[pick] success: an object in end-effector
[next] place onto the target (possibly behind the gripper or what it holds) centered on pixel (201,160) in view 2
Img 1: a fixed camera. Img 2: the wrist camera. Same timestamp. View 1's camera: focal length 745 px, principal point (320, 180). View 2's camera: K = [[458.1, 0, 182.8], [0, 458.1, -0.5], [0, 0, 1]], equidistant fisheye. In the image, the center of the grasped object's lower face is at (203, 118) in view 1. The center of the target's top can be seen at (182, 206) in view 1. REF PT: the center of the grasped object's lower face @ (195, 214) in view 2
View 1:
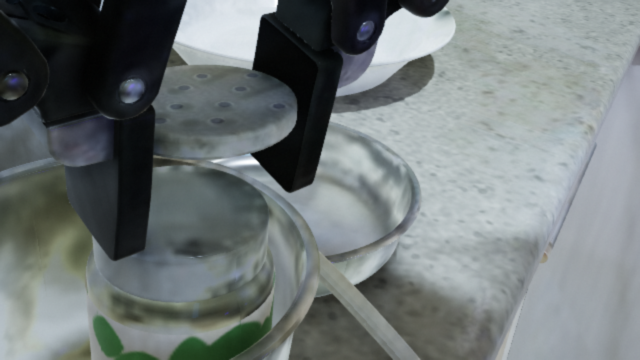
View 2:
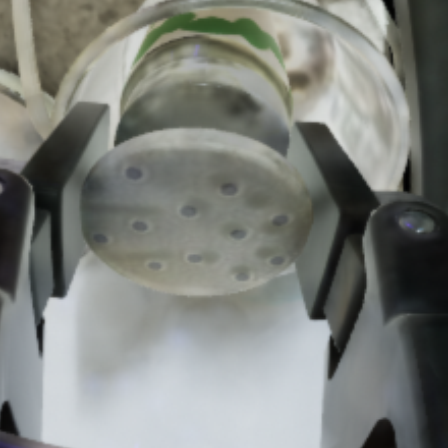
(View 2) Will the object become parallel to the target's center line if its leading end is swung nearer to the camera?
No

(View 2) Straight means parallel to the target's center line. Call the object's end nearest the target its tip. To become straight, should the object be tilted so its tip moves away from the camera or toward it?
It should be tilted so its tip moves away from the camera.

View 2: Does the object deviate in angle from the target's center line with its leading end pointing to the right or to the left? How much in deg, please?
Left, 1°

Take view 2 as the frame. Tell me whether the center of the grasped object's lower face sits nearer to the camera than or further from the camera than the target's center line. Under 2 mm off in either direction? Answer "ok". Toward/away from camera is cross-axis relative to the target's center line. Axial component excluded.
Nearer
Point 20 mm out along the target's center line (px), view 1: (182, 129)
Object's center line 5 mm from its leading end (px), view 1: (203, 96)
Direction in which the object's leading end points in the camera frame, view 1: [-0.05, 0.87, 0.49]
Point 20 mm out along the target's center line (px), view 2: (195, 222)
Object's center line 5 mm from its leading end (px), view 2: (193, 236)
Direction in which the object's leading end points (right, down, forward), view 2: [0.07, -0.35, 0.93]
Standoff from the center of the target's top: 26.0 mm
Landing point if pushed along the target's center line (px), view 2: (203, 131)
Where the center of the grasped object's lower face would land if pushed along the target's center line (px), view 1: (202, 221)

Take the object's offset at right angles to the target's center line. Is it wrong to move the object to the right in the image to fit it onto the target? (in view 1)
Yes

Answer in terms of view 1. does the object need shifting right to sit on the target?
no
